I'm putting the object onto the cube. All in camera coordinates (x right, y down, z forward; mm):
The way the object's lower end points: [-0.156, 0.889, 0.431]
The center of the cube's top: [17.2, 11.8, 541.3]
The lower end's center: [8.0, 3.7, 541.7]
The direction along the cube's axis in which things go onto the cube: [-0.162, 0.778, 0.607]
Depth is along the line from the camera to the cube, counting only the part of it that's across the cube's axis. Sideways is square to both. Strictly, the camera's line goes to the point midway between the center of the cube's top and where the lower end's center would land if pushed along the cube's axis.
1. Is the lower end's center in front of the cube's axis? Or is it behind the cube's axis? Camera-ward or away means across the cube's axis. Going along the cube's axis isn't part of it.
Behind
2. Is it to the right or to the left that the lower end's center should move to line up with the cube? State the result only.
Right
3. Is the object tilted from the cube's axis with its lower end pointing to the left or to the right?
Right
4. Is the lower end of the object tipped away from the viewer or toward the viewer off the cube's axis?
Toward
